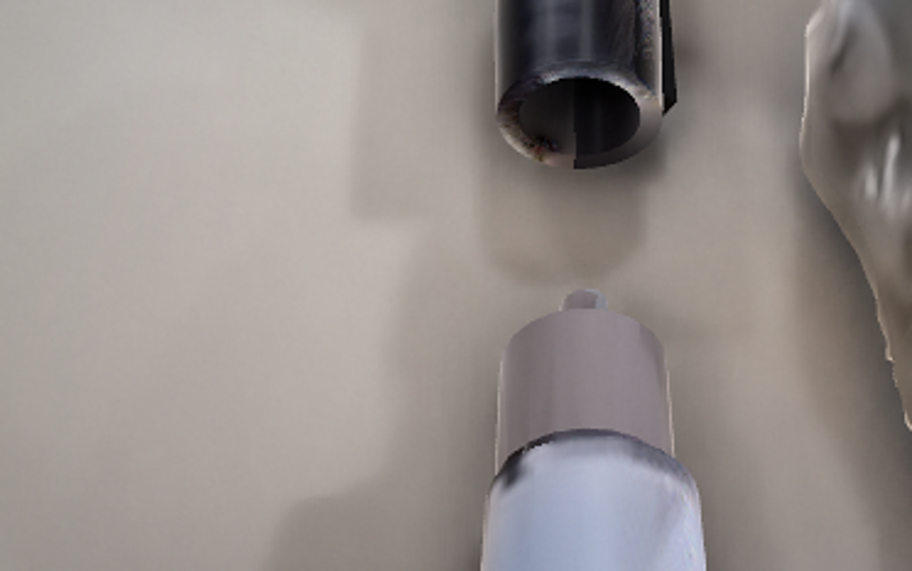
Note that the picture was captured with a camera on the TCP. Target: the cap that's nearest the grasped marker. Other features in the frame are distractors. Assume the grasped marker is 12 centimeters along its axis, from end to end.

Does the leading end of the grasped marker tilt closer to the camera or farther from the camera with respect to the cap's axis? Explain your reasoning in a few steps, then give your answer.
Leading end at (584, 295)
20 mm back along its center line: (586, 456)
If it were straight, that would be at (586, 480)
The difference has a component of 19.7 px closer to the camera
At about 5.45 px/mm, that's 19.7 / 5.45 = 3.6 mm
Its tail end leans asin(3.6 / 20) = 10° that way, so its leading end points farther from the camera
Answer: Farther

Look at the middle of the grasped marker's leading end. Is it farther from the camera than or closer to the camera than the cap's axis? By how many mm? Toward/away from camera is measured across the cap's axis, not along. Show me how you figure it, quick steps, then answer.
Leading end at (584, 295), cap at (579, 117)
Gap along the axis ≈ 26.2 mm
Pushed straight in, it lands at (582, 101)
Its miss has a component of 16.0 px closer to the camera
Scale that way ≈ 5.93 px/mm
Offset = 16.0 / 5.93 = 2.7 mm
Answer: 2.7 mm closer

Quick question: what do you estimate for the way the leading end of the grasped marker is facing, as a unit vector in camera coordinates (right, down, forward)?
[-0.04, -0.59, 0.80]
